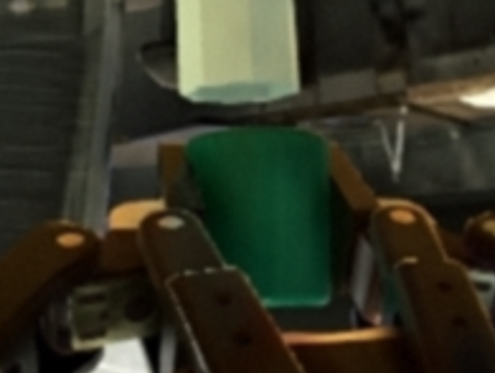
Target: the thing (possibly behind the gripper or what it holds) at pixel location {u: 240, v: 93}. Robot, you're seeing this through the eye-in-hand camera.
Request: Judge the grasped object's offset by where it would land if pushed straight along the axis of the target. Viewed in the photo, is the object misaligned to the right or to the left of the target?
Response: Right
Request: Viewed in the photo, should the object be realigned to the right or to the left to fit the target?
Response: Left
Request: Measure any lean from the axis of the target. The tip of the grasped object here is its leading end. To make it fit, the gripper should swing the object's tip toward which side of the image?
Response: Left
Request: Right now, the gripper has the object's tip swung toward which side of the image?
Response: Right
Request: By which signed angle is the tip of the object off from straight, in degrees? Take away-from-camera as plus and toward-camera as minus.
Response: +7.4°
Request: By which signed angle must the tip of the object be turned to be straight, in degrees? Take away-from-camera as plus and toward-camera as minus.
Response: -7.4°
